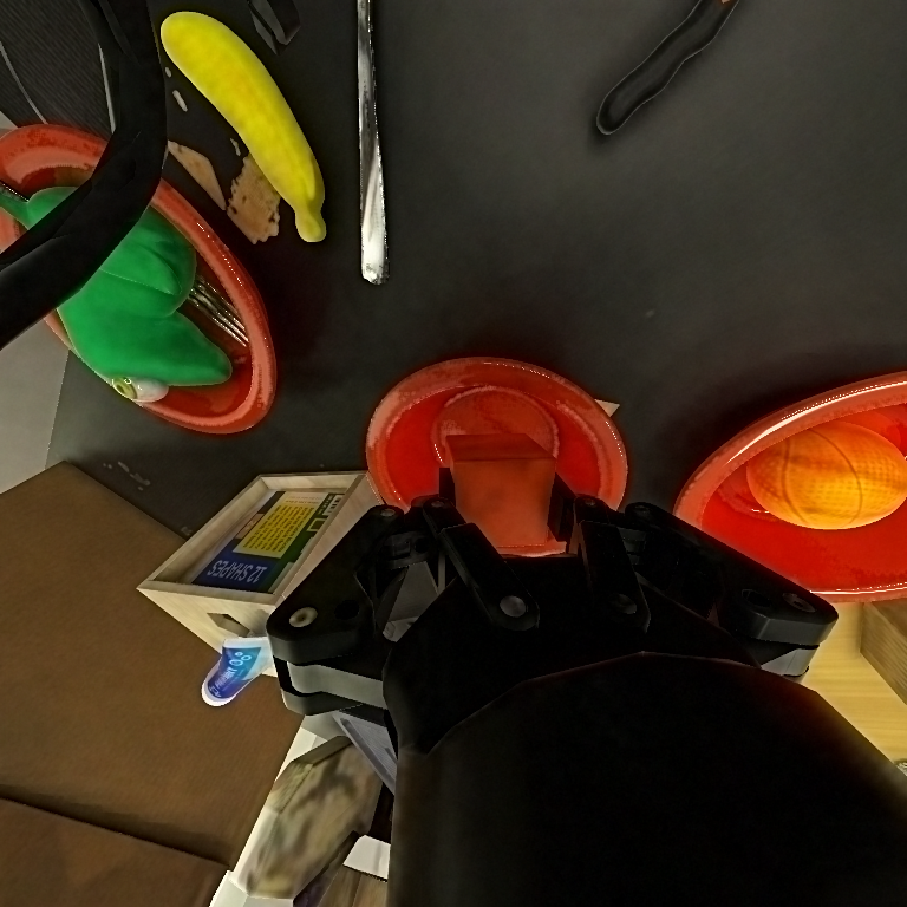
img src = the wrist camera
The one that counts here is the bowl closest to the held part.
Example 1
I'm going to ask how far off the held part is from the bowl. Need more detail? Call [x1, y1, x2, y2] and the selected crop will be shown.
[250, 80, 800, 630]
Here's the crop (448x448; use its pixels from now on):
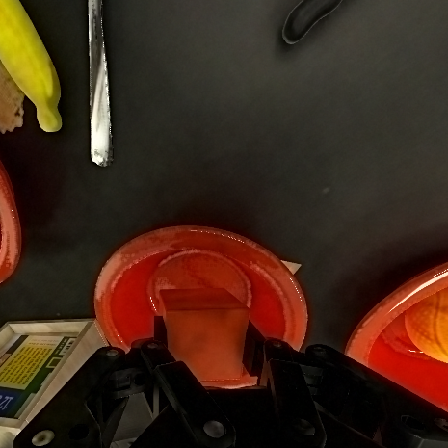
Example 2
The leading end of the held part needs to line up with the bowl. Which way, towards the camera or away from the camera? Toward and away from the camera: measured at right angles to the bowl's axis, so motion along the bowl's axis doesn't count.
Away
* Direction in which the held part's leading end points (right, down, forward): [-0.05, -0.37, 0.93]
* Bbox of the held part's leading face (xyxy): [159, 287, 224, 347]
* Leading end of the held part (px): x=191, y=318
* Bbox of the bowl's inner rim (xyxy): [108, 248, 286, 383]
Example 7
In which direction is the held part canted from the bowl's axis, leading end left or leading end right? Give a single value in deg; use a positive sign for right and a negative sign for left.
-13
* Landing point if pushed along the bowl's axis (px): x=194, y=303
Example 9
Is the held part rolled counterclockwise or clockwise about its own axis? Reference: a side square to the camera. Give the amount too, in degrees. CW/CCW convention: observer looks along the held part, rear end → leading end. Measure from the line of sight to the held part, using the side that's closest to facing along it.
Clockwise, 18°
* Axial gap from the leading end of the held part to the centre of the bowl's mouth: 18.9 mm
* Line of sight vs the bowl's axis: 43°
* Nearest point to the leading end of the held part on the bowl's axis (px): x=186, y=344
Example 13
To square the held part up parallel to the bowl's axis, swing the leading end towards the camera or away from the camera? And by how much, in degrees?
Towards, 18°
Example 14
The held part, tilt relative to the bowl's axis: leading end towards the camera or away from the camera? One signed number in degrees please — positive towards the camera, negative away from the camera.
-18
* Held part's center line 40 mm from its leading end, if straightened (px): x=181, y=360
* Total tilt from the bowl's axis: 22°
